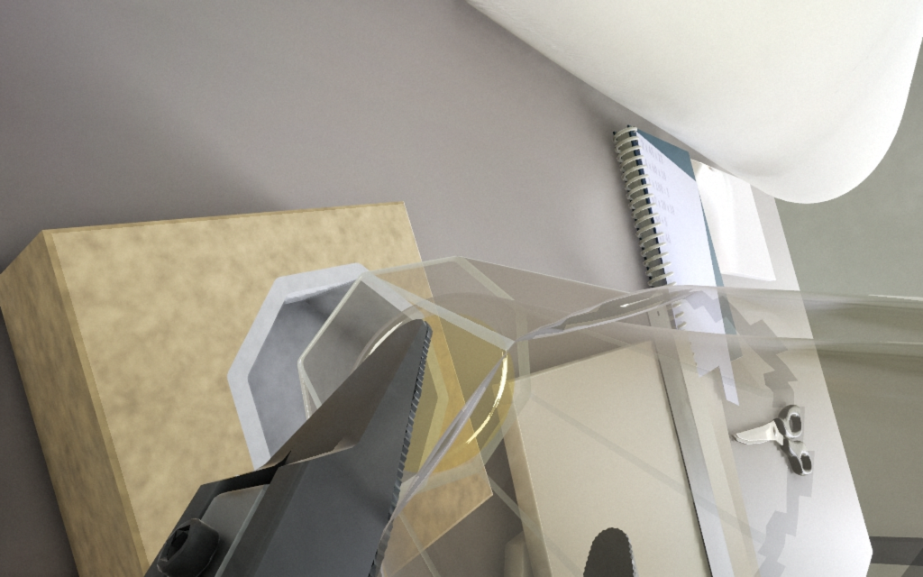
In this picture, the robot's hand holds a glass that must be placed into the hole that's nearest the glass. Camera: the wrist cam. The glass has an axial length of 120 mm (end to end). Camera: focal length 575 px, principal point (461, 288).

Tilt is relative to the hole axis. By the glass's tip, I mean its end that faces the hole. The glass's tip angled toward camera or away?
away
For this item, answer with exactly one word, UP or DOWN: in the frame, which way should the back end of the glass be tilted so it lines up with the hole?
UP
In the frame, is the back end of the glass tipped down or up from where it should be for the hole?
down
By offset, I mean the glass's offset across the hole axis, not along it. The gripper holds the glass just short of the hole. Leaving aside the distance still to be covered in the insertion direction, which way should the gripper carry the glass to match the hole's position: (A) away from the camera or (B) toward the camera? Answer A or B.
A
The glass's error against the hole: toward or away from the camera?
Toward
